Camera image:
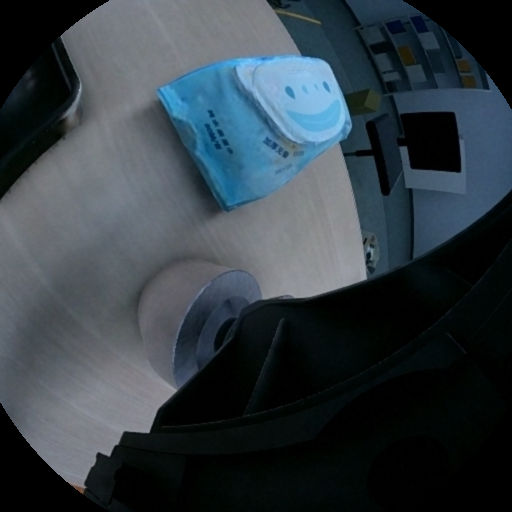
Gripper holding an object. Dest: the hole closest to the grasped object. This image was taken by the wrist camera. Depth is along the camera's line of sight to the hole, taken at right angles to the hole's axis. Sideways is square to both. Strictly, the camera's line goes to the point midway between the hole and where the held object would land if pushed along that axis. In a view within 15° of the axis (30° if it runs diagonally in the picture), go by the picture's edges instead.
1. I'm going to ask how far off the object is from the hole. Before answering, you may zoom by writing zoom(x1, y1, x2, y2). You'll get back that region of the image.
zoom(130, 260, 320, 450)
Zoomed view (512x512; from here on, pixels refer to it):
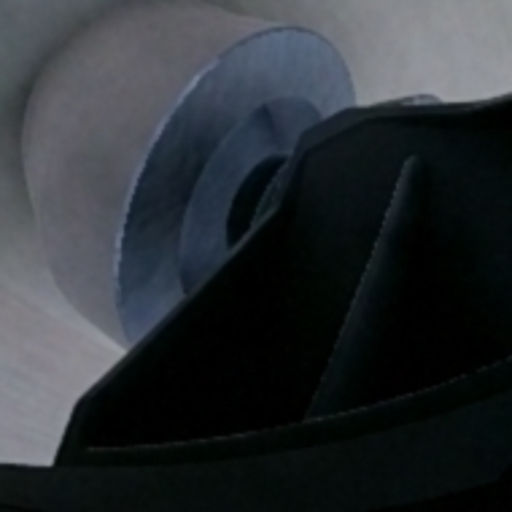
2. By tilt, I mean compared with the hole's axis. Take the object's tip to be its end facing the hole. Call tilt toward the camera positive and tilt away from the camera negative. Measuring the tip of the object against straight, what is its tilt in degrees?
-5°
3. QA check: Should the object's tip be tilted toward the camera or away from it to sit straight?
The tip should be tilted 5° toward the camera.
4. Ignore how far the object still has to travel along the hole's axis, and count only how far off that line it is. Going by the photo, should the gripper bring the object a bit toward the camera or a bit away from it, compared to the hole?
A bit away from the camera, 5.3 mm.
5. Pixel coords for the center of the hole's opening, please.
[268, 216]
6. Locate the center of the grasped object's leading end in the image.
[274, 215]
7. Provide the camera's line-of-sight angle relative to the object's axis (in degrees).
54 degrees
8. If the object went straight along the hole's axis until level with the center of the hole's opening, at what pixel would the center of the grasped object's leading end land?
[259, 208]
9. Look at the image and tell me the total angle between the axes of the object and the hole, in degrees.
5 degrees
